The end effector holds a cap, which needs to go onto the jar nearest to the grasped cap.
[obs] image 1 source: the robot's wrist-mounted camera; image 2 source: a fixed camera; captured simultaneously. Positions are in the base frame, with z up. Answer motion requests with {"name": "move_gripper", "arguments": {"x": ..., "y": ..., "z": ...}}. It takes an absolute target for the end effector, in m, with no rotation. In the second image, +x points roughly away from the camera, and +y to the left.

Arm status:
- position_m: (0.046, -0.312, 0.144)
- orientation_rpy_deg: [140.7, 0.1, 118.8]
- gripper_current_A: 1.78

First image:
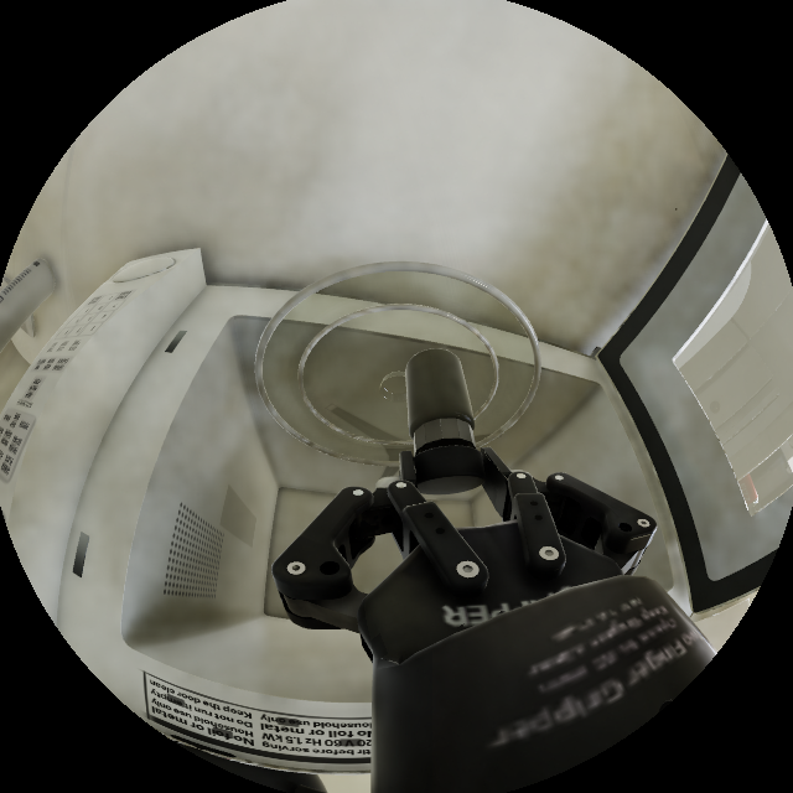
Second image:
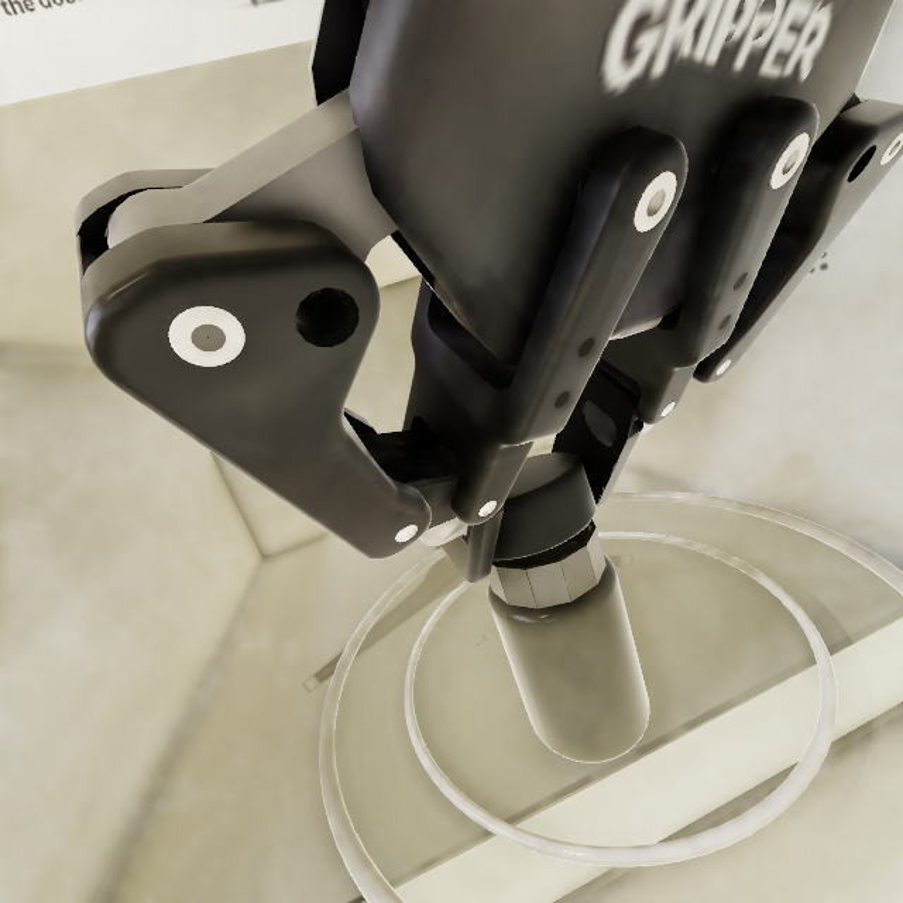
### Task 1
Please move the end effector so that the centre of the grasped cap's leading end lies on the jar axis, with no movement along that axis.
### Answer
{"name": "move_gripper", "arguments": {"x": 0.045, "y": -0.313, "z": 0.144}}
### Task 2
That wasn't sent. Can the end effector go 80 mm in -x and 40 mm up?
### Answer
{"name": "move_gripper", "arguments": {"x": -0.034, "y": -0.312, "z": 0.184}}
